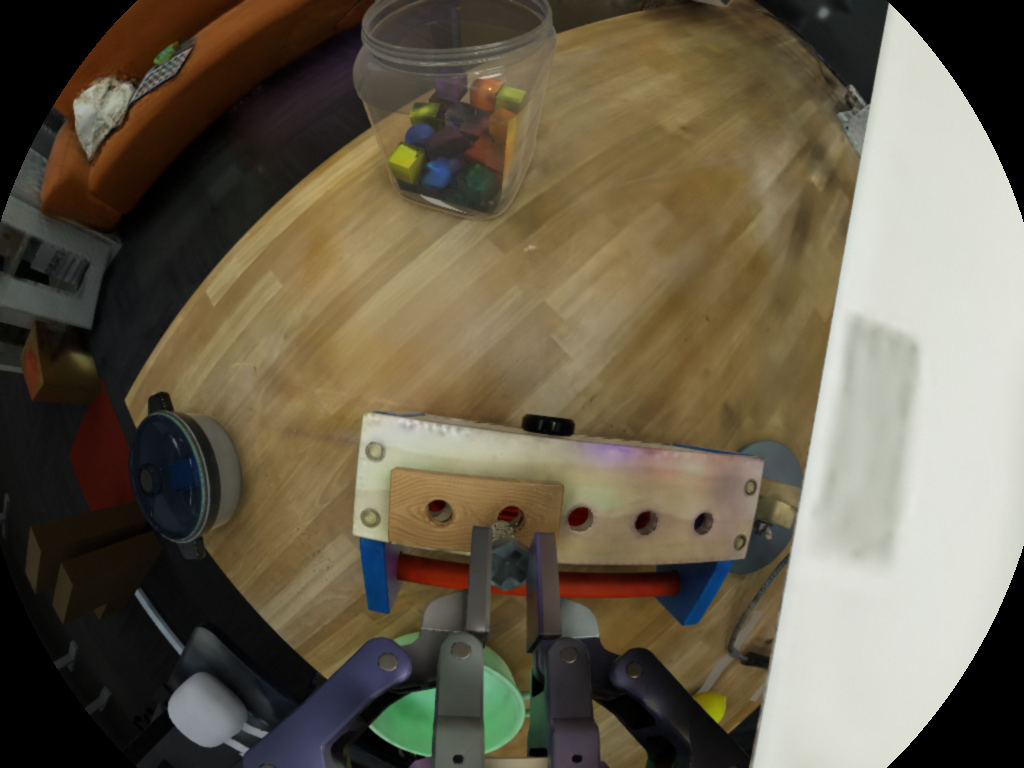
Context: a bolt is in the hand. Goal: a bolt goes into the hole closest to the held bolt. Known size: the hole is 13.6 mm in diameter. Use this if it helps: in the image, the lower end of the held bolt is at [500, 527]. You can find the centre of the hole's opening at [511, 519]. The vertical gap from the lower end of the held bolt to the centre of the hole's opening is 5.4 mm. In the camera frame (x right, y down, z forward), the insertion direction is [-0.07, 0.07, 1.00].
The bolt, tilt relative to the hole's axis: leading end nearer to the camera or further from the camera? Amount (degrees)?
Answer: further, 1°
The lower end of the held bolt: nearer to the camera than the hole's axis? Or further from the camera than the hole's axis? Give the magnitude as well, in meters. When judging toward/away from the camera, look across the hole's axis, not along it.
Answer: further, 0.0016 m
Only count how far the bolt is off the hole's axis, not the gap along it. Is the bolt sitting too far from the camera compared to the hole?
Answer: Yes
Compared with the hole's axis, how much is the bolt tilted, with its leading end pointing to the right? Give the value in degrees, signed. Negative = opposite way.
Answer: -1
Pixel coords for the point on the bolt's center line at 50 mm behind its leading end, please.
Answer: [508, 567]
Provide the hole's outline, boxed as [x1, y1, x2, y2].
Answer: [498, 506, 524, 531]
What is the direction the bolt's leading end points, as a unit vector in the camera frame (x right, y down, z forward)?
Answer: [-0.08, 0.08, 0.99]
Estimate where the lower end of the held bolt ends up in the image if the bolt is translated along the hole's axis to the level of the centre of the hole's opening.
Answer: [500, 524]
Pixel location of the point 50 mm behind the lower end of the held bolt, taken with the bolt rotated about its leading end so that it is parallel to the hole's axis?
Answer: [506, 569]
